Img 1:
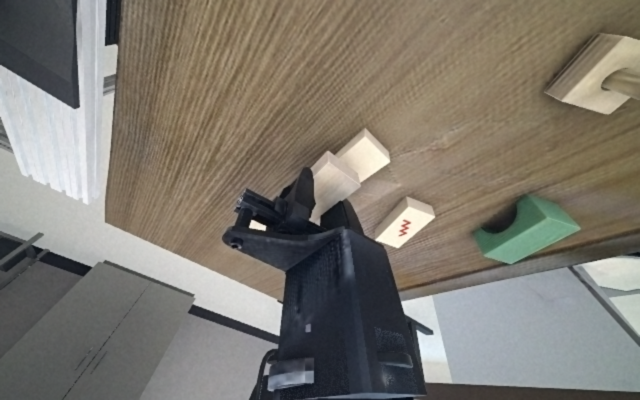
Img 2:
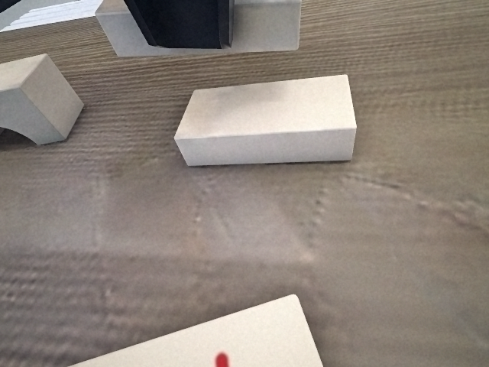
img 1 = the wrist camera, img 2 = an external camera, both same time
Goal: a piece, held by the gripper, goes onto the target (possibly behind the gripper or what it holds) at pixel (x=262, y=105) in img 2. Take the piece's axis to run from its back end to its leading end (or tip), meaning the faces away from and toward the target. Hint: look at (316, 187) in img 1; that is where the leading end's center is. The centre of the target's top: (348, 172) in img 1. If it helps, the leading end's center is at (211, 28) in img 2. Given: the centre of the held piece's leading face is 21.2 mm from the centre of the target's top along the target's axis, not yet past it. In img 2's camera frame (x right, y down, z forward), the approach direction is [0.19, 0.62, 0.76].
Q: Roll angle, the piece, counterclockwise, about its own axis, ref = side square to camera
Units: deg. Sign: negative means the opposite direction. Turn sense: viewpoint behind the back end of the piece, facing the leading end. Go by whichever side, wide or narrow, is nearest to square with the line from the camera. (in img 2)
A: -16
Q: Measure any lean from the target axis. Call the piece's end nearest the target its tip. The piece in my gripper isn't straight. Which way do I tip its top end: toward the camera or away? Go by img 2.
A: Away from the camera.
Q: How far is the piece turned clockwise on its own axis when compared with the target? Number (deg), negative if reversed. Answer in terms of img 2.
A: 0
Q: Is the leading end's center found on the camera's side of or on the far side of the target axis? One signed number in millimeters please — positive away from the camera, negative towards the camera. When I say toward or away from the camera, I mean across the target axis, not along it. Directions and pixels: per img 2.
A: 21
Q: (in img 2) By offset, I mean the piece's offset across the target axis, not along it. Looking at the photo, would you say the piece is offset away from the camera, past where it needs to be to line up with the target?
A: Yes
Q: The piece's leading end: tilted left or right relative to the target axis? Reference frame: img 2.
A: left
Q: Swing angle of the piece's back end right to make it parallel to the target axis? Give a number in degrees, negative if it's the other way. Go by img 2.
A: -3
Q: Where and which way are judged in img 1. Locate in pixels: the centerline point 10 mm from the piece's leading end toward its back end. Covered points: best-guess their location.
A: (316, 196)
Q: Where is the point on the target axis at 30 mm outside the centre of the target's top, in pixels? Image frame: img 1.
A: (347, 196)
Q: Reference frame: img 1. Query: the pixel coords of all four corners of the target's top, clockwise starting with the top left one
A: (312, 181), (365, 135), (391, 161), (336, 200)
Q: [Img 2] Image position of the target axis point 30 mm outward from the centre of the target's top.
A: (247, 14)
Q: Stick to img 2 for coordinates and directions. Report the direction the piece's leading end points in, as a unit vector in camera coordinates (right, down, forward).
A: [0.11, 0.52, 0.85]
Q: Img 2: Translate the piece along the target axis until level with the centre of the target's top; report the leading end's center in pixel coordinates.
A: (225, 82)
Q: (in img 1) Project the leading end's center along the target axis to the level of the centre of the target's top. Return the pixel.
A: (320, 171)
